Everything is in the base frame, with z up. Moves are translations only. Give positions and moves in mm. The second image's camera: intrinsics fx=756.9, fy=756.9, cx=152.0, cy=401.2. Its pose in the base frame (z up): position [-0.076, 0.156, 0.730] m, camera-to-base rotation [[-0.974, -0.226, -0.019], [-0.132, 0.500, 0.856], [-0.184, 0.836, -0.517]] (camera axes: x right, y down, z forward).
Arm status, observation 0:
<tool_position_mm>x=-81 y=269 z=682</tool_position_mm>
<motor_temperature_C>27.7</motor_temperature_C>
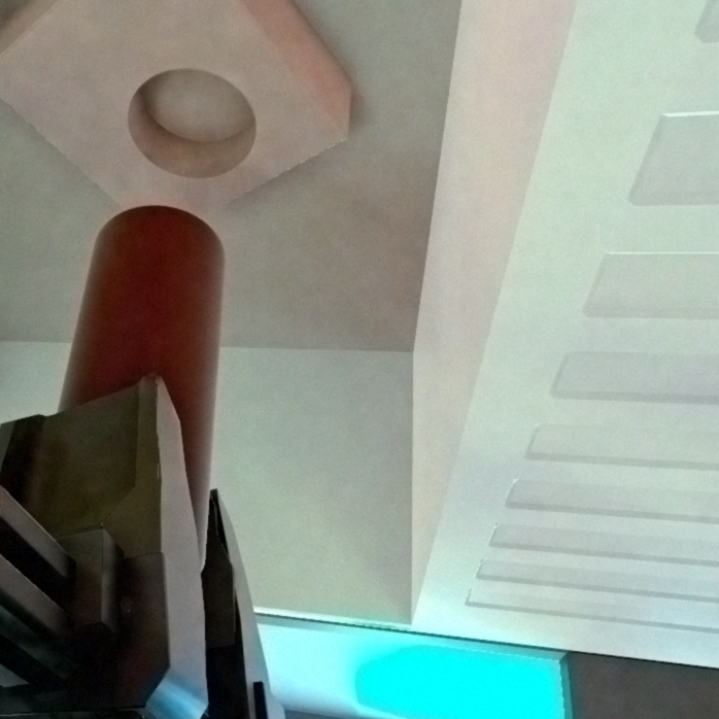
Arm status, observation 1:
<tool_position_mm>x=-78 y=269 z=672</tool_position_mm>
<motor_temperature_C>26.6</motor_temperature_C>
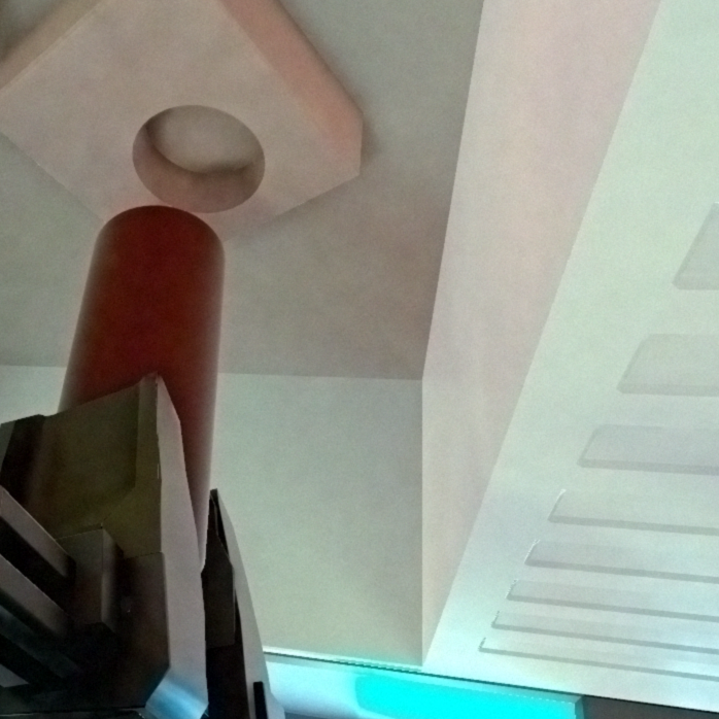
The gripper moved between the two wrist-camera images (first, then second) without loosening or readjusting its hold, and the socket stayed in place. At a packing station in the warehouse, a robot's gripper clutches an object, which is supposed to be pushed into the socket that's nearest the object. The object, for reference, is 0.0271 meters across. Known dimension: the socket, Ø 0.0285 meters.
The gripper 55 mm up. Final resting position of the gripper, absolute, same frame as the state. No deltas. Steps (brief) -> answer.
Now at x=-78 y=269 z=672
Move by x=0 y=0 z=55
x: -78 + 0 = -78
y: 269 + 0 = 269
z: 672 + 55 = 727
=> x=-78 y=269 z=727
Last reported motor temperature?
26.6 C
